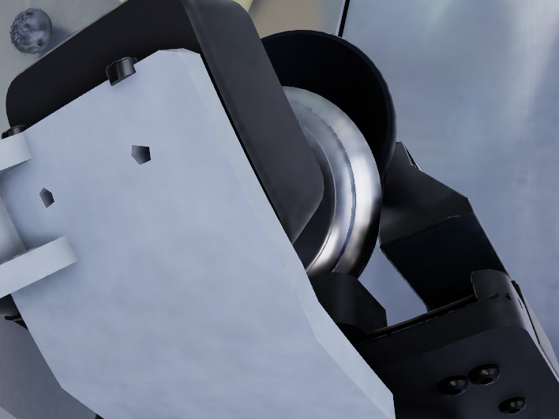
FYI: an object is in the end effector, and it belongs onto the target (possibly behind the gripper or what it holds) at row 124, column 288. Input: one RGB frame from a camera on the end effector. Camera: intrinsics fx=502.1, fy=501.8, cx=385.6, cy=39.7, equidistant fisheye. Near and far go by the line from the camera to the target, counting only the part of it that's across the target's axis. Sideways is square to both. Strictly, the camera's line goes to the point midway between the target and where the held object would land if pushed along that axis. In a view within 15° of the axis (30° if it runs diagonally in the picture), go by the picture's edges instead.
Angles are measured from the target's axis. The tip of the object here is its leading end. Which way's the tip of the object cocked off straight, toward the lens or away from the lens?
Toward

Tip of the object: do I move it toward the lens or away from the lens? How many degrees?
Away from the lens, 6°

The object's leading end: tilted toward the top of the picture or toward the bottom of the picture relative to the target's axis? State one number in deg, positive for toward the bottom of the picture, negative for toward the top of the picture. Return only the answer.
-7

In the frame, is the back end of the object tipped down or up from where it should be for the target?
down
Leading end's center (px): (266, 202)
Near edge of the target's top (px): (380, 176)
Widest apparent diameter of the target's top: 211 px
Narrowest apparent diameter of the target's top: 193 px
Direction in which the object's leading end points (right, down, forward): [0.28, 0.37, 0.89]
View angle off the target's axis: 25 degrees
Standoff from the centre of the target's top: 8.0 mm
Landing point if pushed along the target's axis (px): (277, 206)
